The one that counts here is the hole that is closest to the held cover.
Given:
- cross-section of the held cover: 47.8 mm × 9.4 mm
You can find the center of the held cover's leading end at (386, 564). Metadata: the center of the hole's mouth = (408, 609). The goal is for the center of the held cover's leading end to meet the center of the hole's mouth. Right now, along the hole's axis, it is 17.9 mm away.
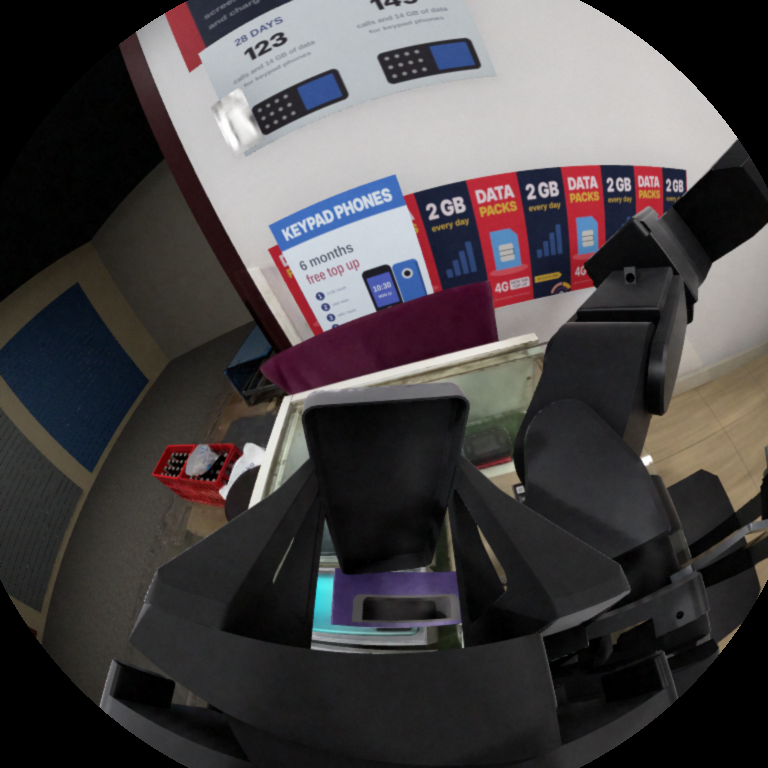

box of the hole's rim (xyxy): [362, 596, 451, 619]
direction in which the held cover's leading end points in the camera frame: [0.00, 0.85, 0.52]
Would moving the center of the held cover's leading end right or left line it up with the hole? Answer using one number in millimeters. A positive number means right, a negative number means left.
+16.2
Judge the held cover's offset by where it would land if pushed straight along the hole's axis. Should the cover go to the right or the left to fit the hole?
It should go to the right.
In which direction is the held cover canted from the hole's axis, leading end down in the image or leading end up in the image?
down
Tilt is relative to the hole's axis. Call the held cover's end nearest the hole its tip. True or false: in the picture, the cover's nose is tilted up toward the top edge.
False
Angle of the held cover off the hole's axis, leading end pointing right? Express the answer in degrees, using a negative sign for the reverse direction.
+10
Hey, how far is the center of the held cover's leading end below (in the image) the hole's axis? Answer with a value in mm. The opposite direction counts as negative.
-24.9
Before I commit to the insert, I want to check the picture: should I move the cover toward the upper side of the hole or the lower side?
Move it toward the lower side in the picture.
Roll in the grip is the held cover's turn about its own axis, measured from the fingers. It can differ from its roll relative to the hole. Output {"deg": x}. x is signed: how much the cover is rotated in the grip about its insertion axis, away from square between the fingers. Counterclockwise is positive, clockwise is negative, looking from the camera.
{"deg": 6}
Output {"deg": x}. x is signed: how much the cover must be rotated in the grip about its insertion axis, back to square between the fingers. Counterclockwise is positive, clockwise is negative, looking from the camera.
{"deg": -6}
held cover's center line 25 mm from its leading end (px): (386, 544)
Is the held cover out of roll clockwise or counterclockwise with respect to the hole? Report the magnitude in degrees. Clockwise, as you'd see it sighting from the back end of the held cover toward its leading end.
counterclockwise, 6°
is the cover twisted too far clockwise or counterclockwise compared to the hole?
counterclockwise
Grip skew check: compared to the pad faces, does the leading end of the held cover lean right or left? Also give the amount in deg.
right, 1°
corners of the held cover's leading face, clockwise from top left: (344, 560), (424, 552), (427, 566), (345, 575)
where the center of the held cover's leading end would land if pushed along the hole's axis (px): (380, 570)
